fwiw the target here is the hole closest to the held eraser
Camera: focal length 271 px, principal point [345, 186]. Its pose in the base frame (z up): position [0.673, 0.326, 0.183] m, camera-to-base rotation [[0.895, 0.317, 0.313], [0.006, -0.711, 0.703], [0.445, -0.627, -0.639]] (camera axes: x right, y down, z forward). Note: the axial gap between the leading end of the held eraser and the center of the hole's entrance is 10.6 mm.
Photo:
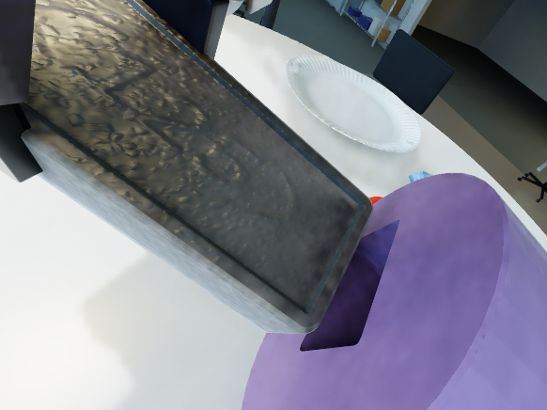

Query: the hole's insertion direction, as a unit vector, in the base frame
[0.90, -0.37, -0.25]
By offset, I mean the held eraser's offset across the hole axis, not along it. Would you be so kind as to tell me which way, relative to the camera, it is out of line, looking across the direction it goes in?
Toward the camera
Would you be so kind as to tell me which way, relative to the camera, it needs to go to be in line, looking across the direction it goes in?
Away from the camera
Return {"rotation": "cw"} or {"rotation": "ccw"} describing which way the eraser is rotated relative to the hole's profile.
{"rotation": "cw"}
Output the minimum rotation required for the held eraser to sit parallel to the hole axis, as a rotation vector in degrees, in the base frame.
[0, 3, -3]
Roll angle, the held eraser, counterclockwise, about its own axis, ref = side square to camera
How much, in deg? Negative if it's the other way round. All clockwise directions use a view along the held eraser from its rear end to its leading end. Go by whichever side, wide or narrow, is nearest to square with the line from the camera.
+25
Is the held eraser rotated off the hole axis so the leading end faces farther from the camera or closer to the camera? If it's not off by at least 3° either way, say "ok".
ok
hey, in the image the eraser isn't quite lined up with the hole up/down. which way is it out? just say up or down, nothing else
down
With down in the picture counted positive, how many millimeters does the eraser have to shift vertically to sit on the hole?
-3.1 mm
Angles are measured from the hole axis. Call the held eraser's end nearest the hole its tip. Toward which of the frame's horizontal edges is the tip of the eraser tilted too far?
Toward the top edge
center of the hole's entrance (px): [353, 279]
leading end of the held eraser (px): [329, 268]
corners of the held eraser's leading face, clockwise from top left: [336, 229], [377, 207], [317, 335], [276, 334]
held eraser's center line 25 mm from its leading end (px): [273, 224]
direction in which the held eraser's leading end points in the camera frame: [0.74, 0.65, 0.19]
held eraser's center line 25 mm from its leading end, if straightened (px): [277, 219]
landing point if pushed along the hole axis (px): [349, 287]
